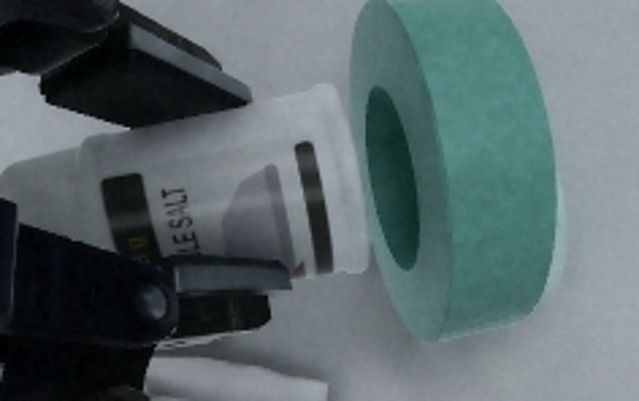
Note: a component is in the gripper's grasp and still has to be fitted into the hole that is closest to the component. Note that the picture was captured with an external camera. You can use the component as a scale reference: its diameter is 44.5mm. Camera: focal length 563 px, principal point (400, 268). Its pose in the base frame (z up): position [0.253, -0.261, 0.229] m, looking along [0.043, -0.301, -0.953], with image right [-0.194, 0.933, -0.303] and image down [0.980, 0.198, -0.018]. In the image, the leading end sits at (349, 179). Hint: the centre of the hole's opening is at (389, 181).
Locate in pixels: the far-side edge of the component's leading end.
(339, 181)

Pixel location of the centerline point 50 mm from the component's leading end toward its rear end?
(126, 218)

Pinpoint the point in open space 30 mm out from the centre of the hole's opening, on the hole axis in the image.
(264, 202)

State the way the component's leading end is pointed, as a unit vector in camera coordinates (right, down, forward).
[0.96, -0.20, 0.18]

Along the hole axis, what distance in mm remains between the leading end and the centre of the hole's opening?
9.9 mm

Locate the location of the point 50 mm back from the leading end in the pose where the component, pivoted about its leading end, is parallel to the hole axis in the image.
(123, 217)

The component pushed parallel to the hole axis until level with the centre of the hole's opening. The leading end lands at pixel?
(389, 173)

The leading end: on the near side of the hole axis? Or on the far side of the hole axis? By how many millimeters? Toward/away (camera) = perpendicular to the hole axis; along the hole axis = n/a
Hard to tell from this view: somewhere between 4.0 mm to the near side and 8.0 mm to the far side. I'd look again from closer, or from another side.

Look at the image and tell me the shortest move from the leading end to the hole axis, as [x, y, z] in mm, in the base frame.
[1.7, -0.4, -1.9]

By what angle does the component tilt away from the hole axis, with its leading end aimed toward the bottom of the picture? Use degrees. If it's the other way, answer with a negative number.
0

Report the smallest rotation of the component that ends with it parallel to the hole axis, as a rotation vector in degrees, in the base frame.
[-2, -1, 0]

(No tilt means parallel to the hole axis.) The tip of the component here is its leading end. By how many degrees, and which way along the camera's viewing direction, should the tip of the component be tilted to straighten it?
2° away from the camera

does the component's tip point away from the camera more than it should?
no
